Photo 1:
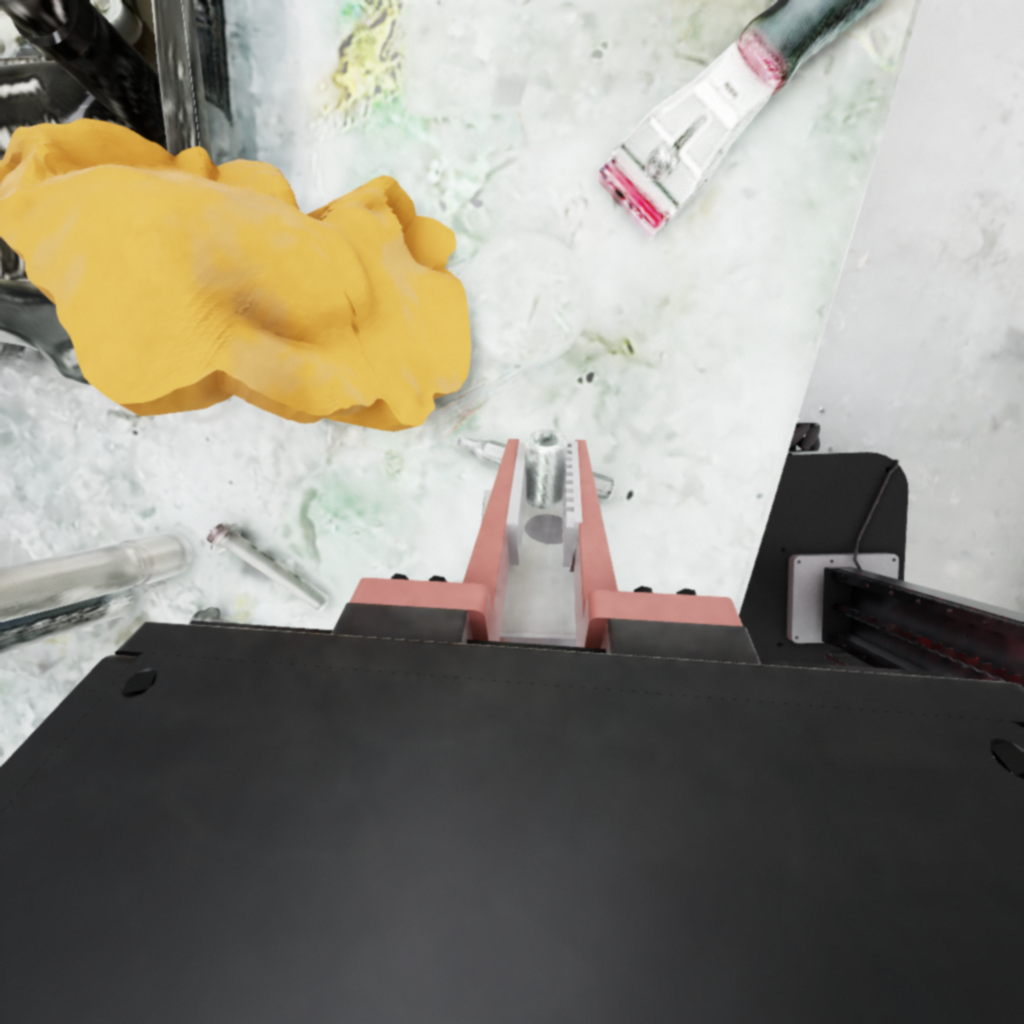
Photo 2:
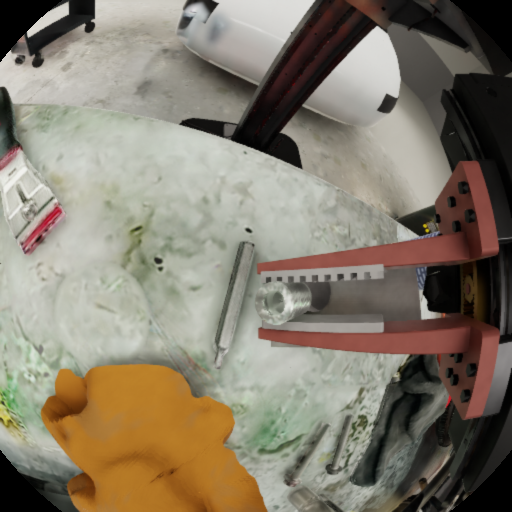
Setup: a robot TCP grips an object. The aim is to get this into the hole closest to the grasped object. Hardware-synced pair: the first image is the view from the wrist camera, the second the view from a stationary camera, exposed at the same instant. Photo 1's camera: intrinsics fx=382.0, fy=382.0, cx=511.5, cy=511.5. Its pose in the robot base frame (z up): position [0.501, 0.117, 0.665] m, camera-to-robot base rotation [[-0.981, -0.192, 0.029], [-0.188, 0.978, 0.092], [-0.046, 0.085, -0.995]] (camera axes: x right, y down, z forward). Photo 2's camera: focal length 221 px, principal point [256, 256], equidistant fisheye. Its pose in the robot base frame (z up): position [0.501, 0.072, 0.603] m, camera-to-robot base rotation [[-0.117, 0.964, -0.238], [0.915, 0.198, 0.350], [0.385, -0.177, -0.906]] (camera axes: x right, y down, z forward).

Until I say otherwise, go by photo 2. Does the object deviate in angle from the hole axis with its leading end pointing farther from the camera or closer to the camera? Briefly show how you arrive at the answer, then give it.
If it were straight, the object would be seen about 24° from end-on
It's seen about 17° from end-on
Its back end leans 24 - 17 = 7° closer to the camera, so its leading end points farther from the camera
Final answer: Farther

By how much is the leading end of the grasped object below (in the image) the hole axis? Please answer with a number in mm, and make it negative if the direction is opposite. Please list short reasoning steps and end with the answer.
Leading end at [297, 298], hole at [313, 291]
Gap along the axis ≈ 12.1 mm
Pushed straight in, it lands at [308, 298]
Its miss has a component of 7.3 px down in the image
Scale that way ≈ 2.17 px/mm
Offset = 7.3 / 2.17 = 3.4 mm
Final answer: 3.4

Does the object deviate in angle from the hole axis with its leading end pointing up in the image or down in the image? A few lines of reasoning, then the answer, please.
Leading end at [297, 298]
20 mm back along its center line: [279, 302]
If it were straight, that would be at [273, 296]
The difference has a component of 4.9 px down in the image
At about 2.99 px/mm, that's 4.9 / 2.99 = 1.6 mm
Its back end leans asin(1.6 / 20) = 5° that way, so its leading end points up in the image
Final answer: Up

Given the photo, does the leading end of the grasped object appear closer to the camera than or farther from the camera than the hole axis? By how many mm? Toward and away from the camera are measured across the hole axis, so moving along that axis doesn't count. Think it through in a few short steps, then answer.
Photo 2: leading end at [297, 298], hole at [313, 291]
Photo 1: leading end at [544, 498], hole at [549, 529]
Let g be the gap along the axis, d the offset away from photo 2's camera, and s the offset downward in photo 2
s ≈ 3.4 mm
In photo 2 it looks 6.2 mm out along the axis: 0.35 g + 0.94 d - 0.04 s = 6.2
In photo 1 it looks 10.8 mm out along the axis: 0.77 g + 0.63 d + 0.01 s = 10.8
Solving: g = 12.2 mm, d = 2.2 mm
Final answer: Farther, 2.2 mm
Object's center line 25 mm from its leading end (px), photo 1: [546, 440]
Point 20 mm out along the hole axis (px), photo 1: [556, 485]
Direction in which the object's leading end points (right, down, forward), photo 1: [0.04, 0.71, 0.70]
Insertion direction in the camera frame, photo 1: [-0.06, 0.79, 0.61]
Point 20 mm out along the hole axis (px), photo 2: [295, 289]
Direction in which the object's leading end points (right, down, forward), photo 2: [0.46, 0.11, 0.88]
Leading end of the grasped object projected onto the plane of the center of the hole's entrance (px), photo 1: [541, 524]

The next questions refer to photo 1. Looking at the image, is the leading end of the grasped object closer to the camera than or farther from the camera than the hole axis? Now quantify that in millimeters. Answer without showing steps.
Farther, 2.4 mm

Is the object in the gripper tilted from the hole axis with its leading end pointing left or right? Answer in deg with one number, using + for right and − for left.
5
